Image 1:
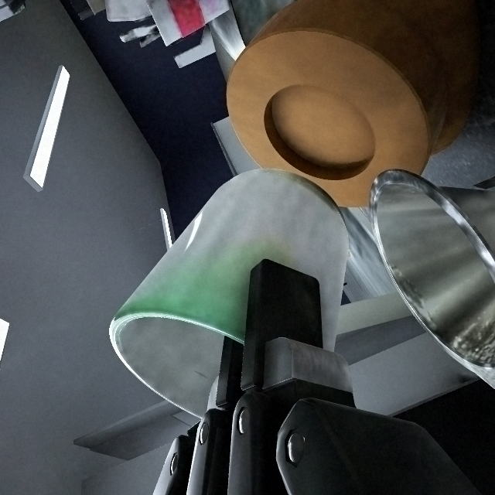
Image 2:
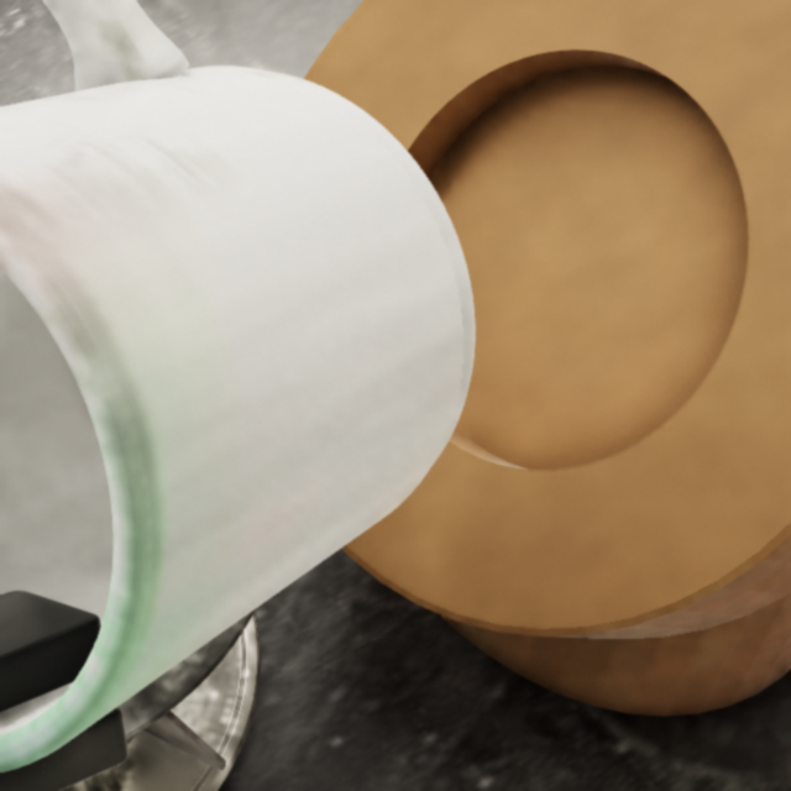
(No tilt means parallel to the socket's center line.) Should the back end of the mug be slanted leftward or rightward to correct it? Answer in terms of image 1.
It should be slanted leftward.
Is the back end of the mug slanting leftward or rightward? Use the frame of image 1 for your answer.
It slants rightward.
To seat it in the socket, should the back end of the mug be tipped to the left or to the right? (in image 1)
left
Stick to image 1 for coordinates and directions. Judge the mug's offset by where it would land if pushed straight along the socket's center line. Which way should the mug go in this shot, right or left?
It should go left.
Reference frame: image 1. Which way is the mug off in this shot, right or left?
It's off to the right.
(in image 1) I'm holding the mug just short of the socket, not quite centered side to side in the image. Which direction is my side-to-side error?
Rightward.
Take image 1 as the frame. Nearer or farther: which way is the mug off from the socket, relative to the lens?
Nearer
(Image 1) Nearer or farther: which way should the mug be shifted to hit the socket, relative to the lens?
Farther
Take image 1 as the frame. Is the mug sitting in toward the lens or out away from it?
in
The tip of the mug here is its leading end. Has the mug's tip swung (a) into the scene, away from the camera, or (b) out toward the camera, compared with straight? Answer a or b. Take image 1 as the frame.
a
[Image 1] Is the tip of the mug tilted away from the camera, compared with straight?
Yes
